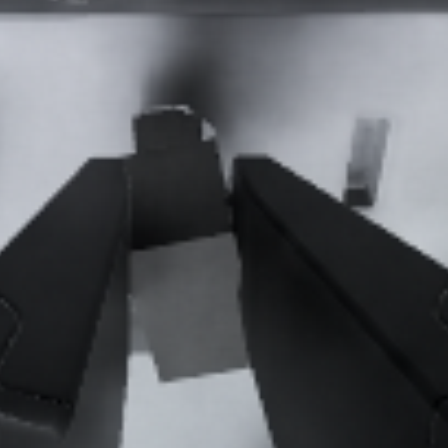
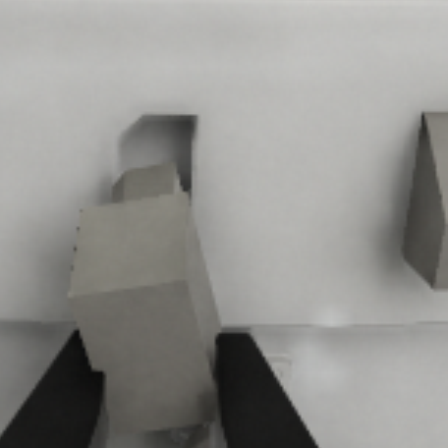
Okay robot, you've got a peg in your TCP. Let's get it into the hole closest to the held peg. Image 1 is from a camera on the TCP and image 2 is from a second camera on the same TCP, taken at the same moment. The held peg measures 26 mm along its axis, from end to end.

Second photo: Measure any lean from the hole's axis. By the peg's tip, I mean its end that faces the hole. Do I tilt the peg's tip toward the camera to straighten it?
No.
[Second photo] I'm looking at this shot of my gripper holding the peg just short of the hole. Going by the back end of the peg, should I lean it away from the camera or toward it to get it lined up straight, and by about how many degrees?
Toward the camera, 2°
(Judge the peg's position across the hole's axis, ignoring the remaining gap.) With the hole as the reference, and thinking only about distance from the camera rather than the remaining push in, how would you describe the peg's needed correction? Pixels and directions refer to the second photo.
Closer to the camera
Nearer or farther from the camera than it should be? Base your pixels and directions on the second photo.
farther
